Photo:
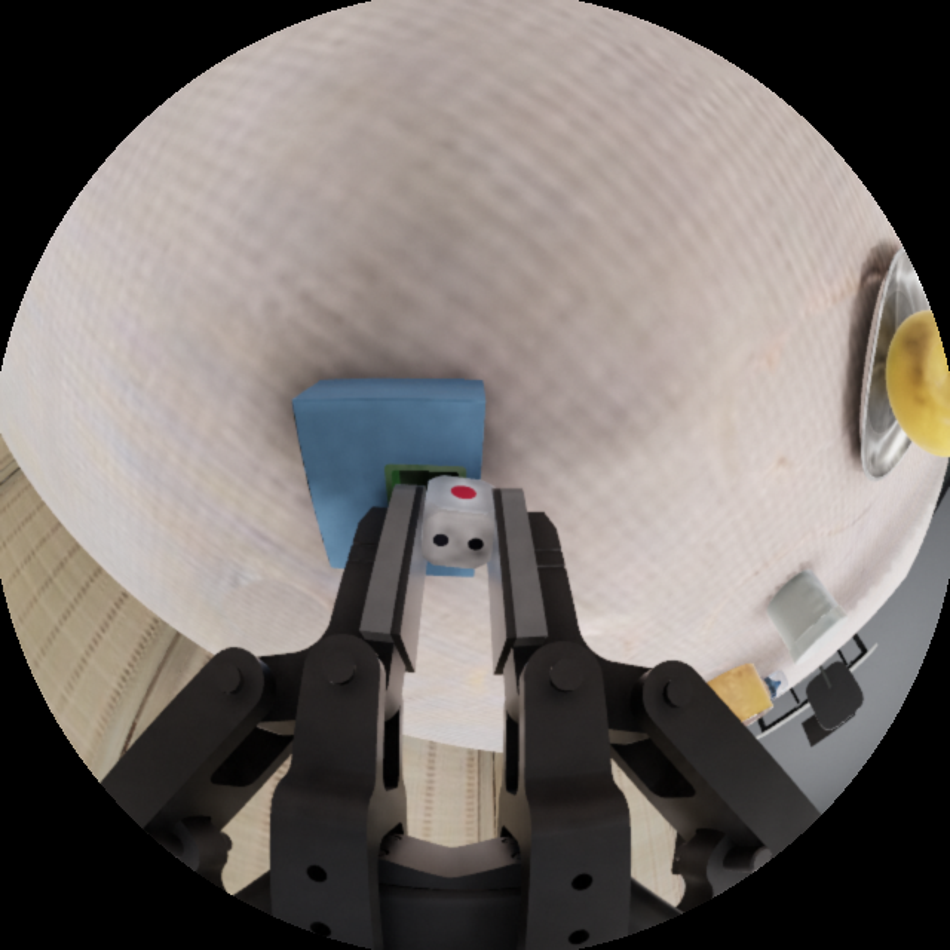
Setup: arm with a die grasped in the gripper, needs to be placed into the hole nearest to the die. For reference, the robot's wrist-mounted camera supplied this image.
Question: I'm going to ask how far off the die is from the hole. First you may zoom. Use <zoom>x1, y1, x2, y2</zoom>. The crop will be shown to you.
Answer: <zoom>360, 400, 570, 610</zoom>
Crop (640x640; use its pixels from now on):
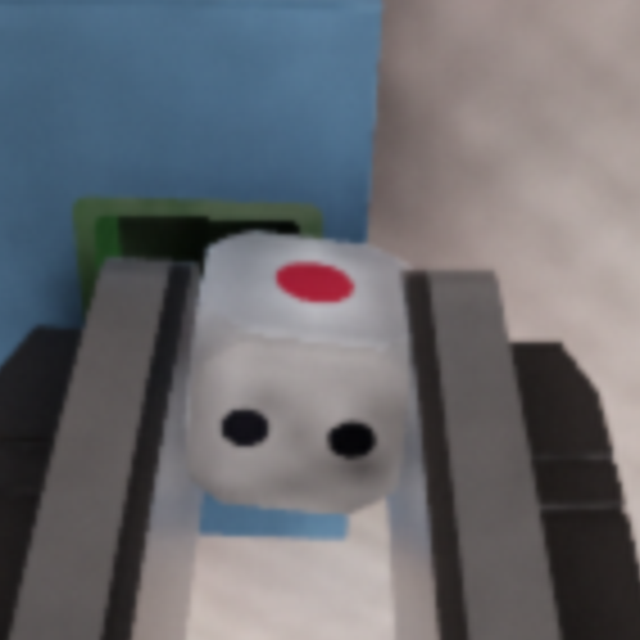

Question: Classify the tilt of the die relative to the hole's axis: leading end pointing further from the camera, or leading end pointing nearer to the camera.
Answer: Further

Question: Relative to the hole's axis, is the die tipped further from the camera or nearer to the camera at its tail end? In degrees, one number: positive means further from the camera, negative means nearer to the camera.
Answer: -3

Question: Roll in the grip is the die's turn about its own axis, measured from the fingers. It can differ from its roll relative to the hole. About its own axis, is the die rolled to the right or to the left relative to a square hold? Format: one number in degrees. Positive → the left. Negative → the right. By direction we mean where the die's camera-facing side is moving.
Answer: -7

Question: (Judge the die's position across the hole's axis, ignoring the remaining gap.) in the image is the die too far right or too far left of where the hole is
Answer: too far right

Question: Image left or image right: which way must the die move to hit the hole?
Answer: Image left

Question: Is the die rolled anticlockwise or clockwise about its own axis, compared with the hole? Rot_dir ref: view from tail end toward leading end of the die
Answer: Clockwise

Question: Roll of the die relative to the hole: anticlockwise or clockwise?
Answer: Clockwise

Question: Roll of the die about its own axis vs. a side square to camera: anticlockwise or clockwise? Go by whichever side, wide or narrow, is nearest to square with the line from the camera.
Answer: Clockwise

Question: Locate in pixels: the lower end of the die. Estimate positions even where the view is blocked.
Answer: [300, 318]

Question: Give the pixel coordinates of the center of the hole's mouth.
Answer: [199, 305]

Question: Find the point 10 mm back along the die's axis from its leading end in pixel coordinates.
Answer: [299, 390]

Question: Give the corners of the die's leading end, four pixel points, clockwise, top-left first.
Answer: [212, 220], [415, 246], [379, 406], [195, 384]

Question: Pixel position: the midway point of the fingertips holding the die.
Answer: [295, 412]

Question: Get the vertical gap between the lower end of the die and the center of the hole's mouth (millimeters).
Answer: 2

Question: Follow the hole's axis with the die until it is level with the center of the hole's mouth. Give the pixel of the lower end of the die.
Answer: [300, 308]
